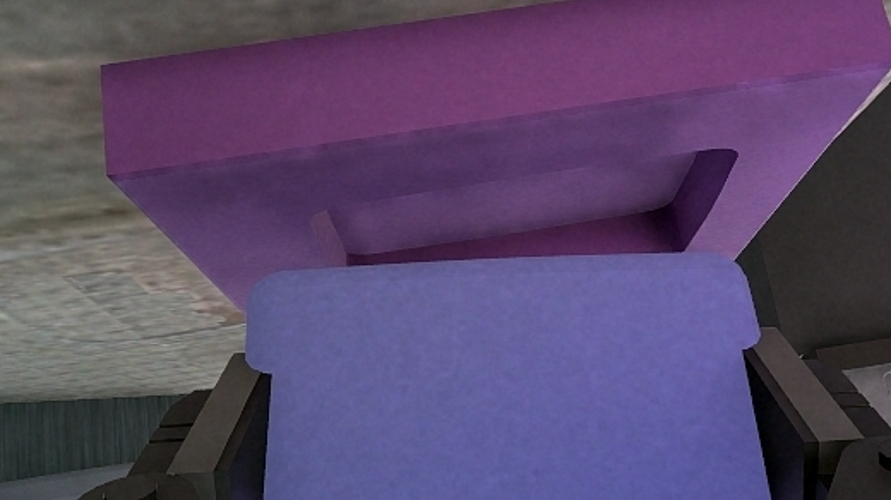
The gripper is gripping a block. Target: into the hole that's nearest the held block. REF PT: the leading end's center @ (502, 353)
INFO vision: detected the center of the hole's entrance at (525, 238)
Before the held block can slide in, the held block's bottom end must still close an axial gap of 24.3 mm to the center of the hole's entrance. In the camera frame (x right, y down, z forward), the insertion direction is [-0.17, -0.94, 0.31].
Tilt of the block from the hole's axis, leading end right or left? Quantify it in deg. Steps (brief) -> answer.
Leading end at (502, 353)
20 mm back along its center line: (507, 472)
If it were straight, that would be at (522, 476)
The difference has a component of 13.4 px left
At about 6.38 px/mm, that's 13.4 / 6.38 = 2.1 mm
Its rear end leans asin(2.1 / 20) = 6° that way, so its leading end points right
Final answer: Right, 6 degrees
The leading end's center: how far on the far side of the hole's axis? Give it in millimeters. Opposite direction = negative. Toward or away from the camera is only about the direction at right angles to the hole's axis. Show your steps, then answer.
Leading end at (502, 353), hole at (525, 238)
Gap along the axis ≈ 24.3 mm
Pushed straight in, it lands at (479, 214)
Its miss has a component of 32.0 px towards the camera
Scale that way ≈ 1.57 px/mm
Offset = 32.0 / 1.57 = 20.4 mm
Final answer: -20.4
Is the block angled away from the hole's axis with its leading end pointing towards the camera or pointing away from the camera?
Away
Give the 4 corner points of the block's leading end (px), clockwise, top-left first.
(248, 261), (750, 241), (682, 418), (321, 435)
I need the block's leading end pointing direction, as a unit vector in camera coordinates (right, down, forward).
[-0.05, -0.84, 0.53]
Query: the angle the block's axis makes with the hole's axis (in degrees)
15 degrees
